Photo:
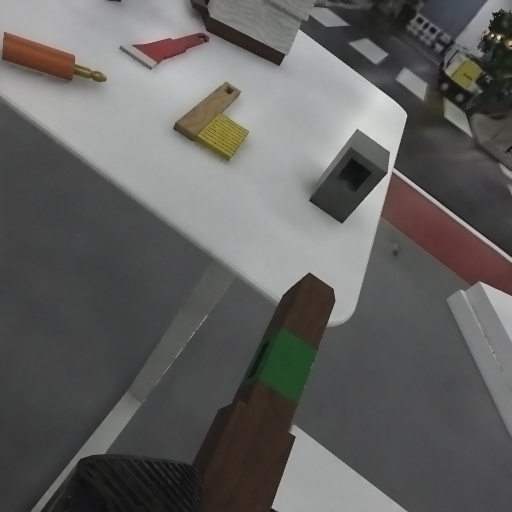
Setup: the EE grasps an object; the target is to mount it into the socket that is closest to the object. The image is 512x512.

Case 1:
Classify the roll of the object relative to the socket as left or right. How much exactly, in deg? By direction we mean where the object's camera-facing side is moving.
right, 2°
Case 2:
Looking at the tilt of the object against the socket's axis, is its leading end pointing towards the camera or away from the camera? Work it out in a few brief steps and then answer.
If it were straight, the object would be seen about 39° from end-on
It's seen about 53° from end-on
Its rear end leans 53 - 39 = 14° away from the camera, so its leading end points towards the camera
Final answer: towards
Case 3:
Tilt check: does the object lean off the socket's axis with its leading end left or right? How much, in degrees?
right, 4°
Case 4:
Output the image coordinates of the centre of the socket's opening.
(353, 175)
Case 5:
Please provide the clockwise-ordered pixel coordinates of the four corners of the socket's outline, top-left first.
(351, 158), (372, 172), (354, 192), (334, 179)
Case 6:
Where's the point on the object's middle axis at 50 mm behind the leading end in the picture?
(267, 394)
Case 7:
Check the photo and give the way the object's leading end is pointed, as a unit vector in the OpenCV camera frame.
[0.40, -0.69, 0.61]
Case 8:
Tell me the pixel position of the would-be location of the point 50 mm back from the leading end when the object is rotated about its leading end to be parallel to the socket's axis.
(282, 380)
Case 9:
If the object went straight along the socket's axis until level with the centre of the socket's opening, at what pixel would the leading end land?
(349, 173)
